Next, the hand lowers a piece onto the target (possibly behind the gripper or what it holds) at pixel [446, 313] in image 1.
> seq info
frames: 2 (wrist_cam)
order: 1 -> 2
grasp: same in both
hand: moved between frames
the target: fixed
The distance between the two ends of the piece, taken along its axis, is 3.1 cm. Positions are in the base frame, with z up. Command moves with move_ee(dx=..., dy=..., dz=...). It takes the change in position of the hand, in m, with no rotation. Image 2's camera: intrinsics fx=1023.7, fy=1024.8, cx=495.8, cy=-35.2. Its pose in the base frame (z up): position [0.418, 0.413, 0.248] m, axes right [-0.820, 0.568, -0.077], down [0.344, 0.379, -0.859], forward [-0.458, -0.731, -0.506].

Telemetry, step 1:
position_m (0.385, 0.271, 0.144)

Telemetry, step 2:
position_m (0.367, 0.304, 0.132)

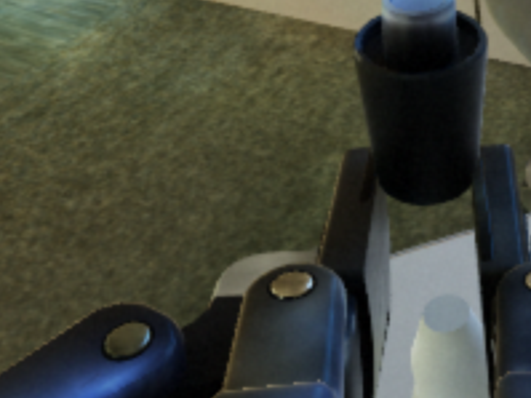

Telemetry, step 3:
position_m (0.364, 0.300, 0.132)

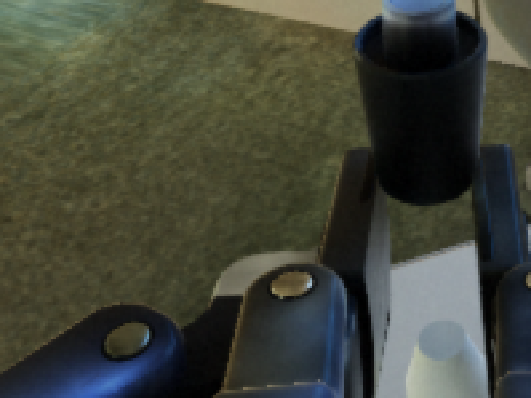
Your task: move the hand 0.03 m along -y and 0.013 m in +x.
move_ee(dx=0.013, dy=-0.030, dz=0.000)
